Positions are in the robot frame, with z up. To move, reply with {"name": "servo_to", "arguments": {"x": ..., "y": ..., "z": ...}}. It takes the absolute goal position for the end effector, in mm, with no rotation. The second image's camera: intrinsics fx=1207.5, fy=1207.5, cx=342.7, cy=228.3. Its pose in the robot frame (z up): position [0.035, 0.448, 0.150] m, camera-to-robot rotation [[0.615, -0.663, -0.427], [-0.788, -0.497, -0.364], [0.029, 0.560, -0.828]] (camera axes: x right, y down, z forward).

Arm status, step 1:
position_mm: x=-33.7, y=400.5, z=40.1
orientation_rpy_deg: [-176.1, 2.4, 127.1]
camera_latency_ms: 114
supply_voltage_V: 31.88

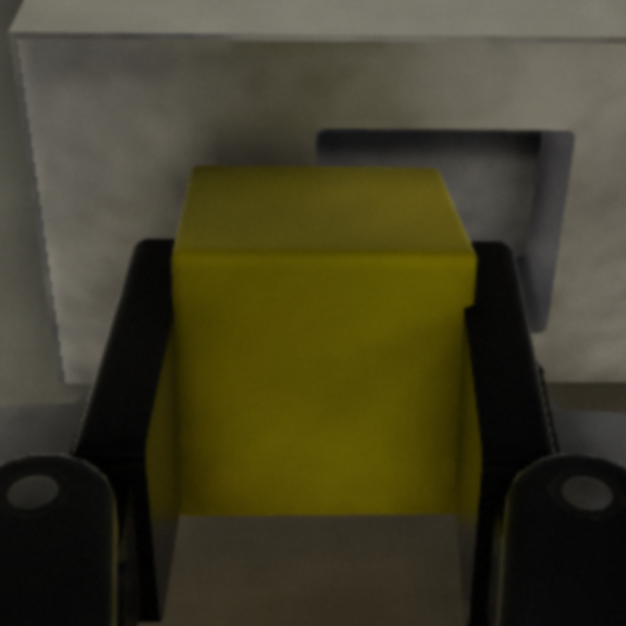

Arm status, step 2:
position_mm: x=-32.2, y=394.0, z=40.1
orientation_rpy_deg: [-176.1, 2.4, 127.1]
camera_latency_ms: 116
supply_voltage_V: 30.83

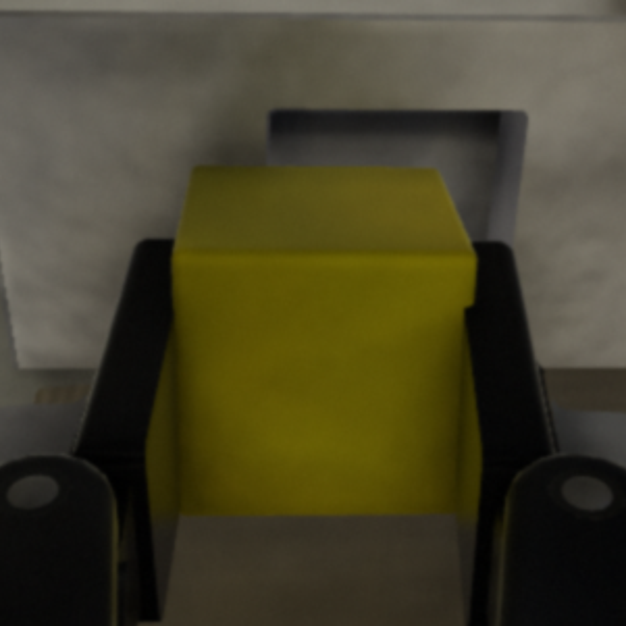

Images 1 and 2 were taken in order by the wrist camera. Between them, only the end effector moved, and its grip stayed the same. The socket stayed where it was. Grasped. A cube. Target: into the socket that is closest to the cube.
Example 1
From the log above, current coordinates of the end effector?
x=-32.2, y=394.0, z=40.1
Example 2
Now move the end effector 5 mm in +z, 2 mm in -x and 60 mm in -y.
{"name": "servo_to", "arguments": {"x": -34.2, "y": 334.0, "z": 45.1}}
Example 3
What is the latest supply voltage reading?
30.83 V
